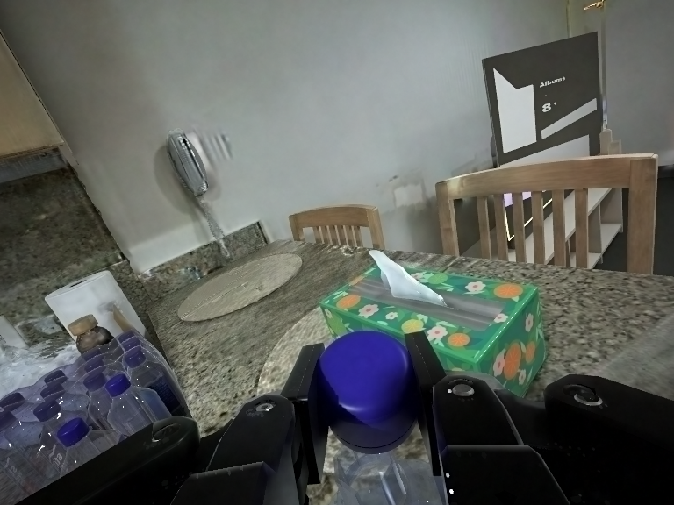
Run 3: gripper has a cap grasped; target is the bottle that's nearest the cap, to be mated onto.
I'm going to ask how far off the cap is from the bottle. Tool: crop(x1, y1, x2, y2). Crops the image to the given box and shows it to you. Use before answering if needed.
crop(310, 255, 560, 505)
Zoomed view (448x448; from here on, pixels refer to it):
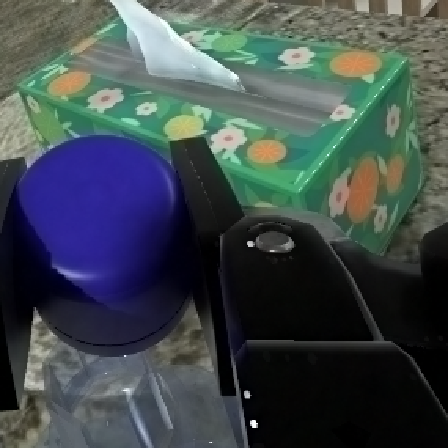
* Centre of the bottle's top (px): [95, 367]
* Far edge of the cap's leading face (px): [81, 200]
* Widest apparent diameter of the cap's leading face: 166 px
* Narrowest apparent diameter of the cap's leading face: 162 px
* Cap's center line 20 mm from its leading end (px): [95, 198]
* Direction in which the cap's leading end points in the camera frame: [0.18, 0.81, 0.56]

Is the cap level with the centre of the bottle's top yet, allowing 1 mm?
No
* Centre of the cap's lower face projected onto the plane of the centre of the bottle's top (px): [151, 377]
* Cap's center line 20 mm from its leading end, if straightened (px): [76, 177]

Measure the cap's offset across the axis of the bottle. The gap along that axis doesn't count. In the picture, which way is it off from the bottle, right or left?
right

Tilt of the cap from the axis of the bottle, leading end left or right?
Left

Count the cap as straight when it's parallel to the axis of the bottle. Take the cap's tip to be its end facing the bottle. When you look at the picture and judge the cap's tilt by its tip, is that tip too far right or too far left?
The tip is too far left.

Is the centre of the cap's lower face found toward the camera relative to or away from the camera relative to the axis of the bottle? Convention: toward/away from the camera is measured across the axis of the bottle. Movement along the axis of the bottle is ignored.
Toward

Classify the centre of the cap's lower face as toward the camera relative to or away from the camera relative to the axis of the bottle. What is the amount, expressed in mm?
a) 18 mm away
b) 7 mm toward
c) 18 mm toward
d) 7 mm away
b

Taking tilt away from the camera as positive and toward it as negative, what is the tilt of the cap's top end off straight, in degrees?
-16°
